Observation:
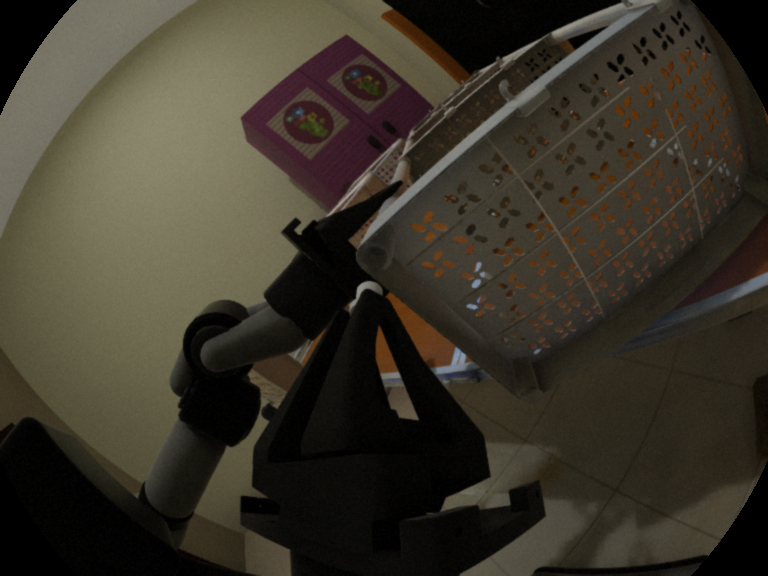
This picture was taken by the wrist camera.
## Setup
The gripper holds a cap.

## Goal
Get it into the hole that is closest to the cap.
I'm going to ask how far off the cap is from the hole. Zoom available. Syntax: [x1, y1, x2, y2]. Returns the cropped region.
[320, 230, 420, 330]
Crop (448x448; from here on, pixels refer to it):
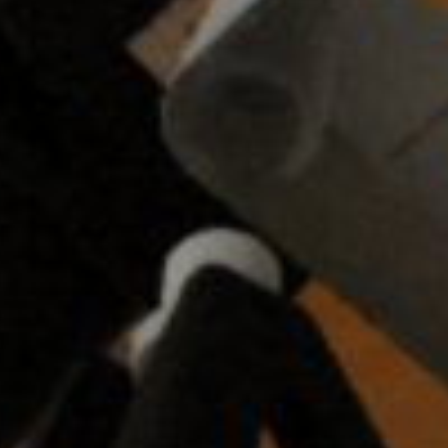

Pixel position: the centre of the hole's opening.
(245, 125)

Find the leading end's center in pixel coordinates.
(222, 265)

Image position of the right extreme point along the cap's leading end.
(278, 273)

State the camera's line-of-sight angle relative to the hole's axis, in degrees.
31 degrees

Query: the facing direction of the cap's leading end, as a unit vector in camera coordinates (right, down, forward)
[-0.01, -0.74, 0.67]

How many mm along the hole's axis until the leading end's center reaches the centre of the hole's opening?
16.4 mm

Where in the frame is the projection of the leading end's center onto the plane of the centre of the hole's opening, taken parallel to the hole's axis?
(242, 188)

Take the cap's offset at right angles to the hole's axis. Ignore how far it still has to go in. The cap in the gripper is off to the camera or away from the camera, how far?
Away from the camera, 8.9 mm.

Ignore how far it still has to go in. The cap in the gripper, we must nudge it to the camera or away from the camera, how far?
To the camera, 8.9 mm.

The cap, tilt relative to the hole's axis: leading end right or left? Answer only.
left

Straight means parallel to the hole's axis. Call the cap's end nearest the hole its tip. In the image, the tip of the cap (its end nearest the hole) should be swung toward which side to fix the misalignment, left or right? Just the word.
right

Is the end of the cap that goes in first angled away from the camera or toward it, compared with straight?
toward

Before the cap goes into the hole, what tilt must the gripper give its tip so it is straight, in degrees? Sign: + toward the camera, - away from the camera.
-10°
